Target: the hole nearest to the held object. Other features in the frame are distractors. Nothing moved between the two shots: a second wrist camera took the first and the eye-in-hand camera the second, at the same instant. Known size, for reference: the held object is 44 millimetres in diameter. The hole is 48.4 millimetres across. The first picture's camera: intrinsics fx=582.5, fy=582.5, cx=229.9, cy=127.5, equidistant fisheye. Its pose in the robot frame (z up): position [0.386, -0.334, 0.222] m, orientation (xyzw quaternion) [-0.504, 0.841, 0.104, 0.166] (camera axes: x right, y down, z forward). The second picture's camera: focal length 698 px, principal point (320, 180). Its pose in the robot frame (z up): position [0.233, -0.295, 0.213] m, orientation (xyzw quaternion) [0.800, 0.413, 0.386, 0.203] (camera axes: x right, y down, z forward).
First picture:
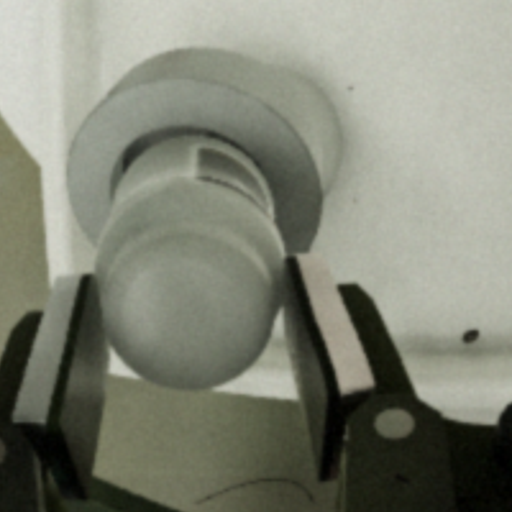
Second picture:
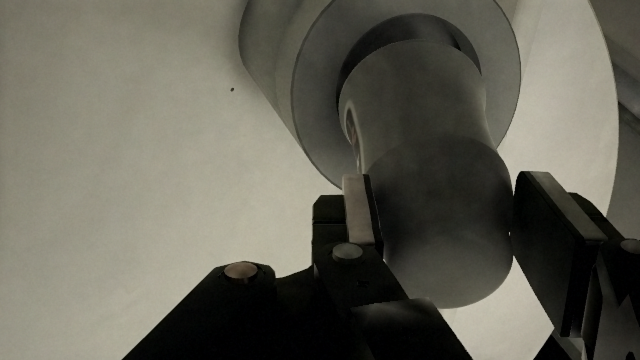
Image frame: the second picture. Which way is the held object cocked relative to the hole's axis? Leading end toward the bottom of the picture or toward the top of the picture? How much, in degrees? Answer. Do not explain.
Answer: up, 19°

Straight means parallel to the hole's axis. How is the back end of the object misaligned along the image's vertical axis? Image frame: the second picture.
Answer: Tilted down

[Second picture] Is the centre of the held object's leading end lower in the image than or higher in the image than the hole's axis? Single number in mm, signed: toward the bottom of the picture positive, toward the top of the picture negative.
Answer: 2
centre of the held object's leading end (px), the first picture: (193, 215)
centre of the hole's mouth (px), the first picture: (189, 201)
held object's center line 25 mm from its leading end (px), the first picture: (191, 242)
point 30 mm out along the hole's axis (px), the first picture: (165, 265)
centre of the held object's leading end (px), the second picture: (411, 104)
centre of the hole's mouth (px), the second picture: (410, 91)
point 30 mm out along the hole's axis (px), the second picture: (448, 115)
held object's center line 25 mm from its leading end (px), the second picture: (423, 153)
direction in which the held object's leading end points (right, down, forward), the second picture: [-0.03, -0.62, 0.78]
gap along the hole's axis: 9 mm
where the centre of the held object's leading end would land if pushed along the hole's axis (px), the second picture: (401, 97)
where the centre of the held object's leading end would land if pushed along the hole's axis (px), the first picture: (199, 197)

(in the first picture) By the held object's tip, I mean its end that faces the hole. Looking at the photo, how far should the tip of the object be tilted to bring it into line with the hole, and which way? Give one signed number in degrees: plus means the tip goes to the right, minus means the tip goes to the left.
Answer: 4°

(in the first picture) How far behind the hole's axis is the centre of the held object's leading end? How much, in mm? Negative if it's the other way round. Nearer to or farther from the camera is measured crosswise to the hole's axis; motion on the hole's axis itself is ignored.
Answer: -2

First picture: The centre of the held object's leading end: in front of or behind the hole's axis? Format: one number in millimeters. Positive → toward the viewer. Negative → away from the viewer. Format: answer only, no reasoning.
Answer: 2

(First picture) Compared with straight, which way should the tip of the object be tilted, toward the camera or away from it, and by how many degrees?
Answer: Toward the camera, 21°

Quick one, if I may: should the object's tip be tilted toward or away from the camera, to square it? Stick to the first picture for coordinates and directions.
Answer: Toward
